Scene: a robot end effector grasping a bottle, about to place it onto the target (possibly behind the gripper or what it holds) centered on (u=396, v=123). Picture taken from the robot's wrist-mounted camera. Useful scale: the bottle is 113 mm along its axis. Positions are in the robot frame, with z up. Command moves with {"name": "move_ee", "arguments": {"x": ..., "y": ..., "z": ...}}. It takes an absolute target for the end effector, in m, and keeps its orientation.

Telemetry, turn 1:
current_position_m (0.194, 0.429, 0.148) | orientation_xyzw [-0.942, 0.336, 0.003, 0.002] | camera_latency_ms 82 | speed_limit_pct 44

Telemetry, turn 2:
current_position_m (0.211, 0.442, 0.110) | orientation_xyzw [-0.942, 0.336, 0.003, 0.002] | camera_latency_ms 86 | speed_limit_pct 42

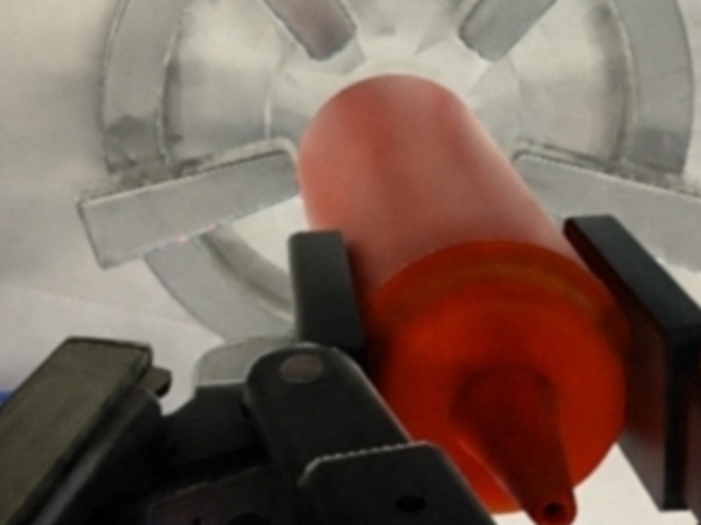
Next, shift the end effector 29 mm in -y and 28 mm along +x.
{"name": "move_ee", "arguments": {"x": 0.239, "y": 0.413, "z": 0.110}}
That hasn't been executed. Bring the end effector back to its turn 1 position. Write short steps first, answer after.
Now at (0.211, 0.442, 0.110)
Move by (-0.017, -0.013, 0.038)
x: 0.211 - 0.017 = 0.194
y: 0.442 - 0.013 = 0.429
z: 0.110 + 0.038 = 0.148
So: {"name": "move_ee", "arguments": {"x": 0.194, "y": 0.429, "z": 0.148}}
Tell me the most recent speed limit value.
42%
